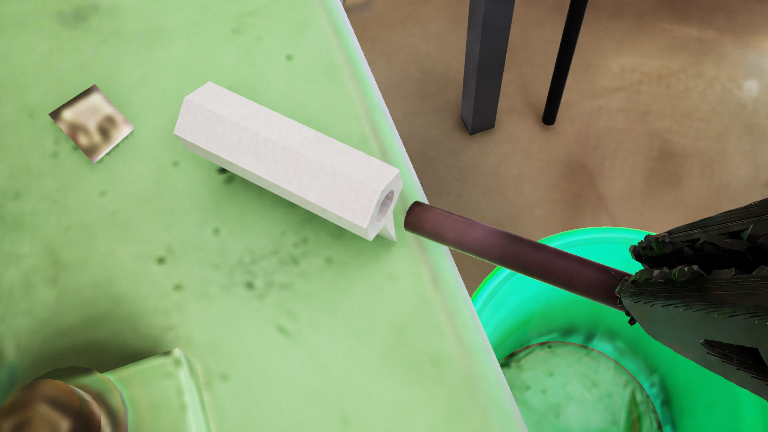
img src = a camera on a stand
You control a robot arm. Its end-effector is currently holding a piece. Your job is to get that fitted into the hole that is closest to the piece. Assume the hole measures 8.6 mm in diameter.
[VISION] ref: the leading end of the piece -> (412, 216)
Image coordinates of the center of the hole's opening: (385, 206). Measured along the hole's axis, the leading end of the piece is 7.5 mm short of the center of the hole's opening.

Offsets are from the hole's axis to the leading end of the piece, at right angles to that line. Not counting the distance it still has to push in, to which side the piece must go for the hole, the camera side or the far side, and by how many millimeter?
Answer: To the far side, 2.2 mm.
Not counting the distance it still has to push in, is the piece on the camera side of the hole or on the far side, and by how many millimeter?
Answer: On the camera side, 2.2 mm.
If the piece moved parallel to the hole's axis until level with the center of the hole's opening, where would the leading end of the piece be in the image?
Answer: (384, 202)
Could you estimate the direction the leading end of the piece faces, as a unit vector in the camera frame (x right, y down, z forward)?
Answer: [-0.83, -0.30, 0.46]
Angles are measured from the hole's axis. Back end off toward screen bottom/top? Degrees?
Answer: Toward screen top, 5°
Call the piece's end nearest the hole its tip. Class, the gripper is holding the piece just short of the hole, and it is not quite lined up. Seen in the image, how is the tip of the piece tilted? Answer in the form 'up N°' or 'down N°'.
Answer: down 5°
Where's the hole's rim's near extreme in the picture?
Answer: (380, 204)
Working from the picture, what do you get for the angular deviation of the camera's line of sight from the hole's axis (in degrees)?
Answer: 75°
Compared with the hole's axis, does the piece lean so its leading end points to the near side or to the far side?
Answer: Far side
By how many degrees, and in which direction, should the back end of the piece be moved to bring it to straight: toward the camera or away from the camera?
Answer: 13°, away from the camera
